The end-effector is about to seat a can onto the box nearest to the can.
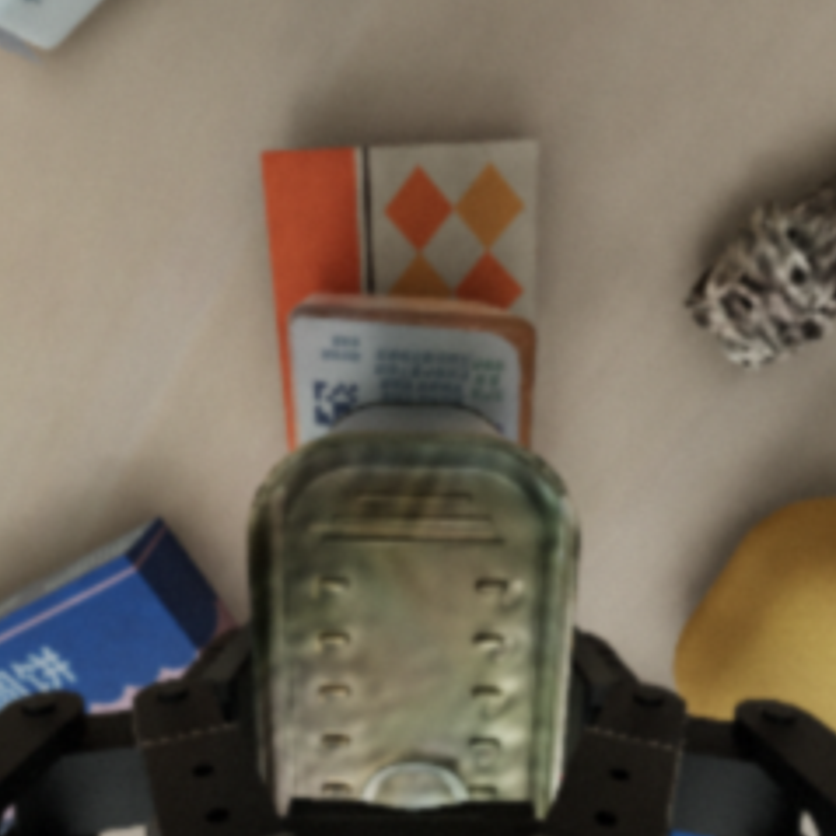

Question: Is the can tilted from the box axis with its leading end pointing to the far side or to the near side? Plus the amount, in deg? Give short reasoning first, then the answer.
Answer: If it were straight, the can would be seen about 26° from end-on
It's seen about 19° from end-on
Its tail end leans 26 - 19 = 7° to the near side, so its leading end points to the far side
So: far side, 7 degrees
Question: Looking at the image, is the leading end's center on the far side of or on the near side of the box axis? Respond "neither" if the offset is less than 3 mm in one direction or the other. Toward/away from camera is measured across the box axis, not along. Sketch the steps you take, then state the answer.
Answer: Leading end at (412, 568), box at (411, 498)
Gap along the axis ≈ 62.3 mm
Pushed straight on, it lands at (413, 496)
Its miss has a component of 1.7 px to the near side
Scale that way ≈ 2.51 px/mm
Offset = 1.7 / 2.51 = 0.7 mm
So: neither
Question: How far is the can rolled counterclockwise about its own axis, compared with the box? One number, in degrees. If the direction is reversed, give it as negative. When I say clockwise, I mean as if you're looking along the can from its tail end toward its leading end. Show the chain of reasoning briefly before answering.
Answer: Across its leading end, its midline runs from (322, 566) to (501, 569)
Matched to the box, that would run from (322, 571) to (501, 565)
So it's rolled about 3° clockwise
So: -3
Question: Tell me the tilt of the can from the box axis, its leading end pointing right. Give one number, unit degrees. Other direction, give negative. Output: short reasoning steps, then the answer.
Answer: Leading end at (412, 568)
50 mm back along its center line: (411, 639)
If it were straight, that would be at (411, 663)
The difference has a component of 0.2 px left
At about 4.44 px/mm, that's 0.2 / 4.44 = 0.0 mm
Its tail end leans asin(0.0 / 50) = 0° that way
So: 0
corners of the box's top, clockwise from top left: (251, 150), (545, 137), (525, 746), (317, 751)
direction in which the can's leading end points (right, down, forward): [0.00, -0.27, 0.96]
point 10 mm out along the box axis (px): (411, 507)
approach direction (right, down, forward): [0.00, -0.38, 0.92]
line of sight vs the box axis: 20 degrees
